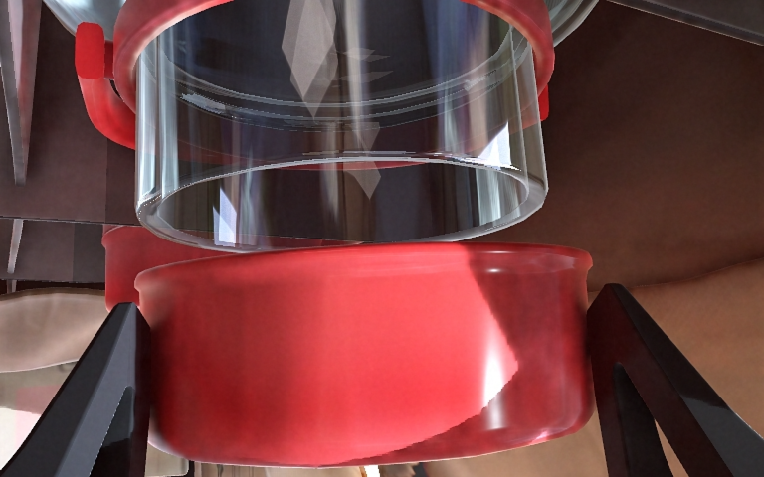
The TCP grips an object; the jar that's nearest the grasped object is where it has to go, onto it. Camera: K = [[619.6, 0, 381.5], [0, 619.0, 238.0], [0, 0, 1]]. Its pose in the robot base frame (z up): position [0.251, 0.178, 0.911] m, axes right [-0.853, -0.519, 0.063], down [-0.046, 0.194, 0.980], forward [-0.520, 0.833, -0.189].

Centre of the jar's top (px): (346, 221)
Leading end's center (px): (365, 272)
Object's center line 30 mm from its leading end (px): (371, 392)
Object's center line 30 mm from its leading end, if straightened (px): (373, 393)
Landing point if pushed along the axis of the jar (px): (363, 224)
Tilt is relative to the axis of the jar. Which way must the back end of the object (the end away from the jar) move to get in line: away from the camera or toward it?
Toward it
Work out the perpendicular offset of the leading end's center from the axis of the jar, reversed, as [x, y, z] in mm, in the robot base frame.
[6.0, -2.3, 0.0]
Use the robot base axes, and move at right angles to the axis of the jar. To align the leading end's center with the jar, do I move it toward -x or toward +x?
+x
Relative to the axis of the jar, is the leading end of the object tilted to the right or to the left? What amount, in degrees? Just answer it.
Right, 1°
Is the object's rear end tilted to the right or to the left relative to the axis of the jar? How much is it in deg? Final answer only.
Left, 1°
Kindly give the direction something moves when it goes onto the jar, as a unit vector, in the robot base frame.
[0.00, 0.00, -1.00]
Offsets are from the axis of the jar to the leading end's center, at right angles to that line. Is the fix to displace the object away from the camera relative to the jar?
No
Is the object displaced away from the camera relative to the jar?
Yes
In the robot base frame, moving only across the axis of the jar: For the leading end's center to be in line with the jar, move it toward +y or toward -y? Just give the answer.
-y
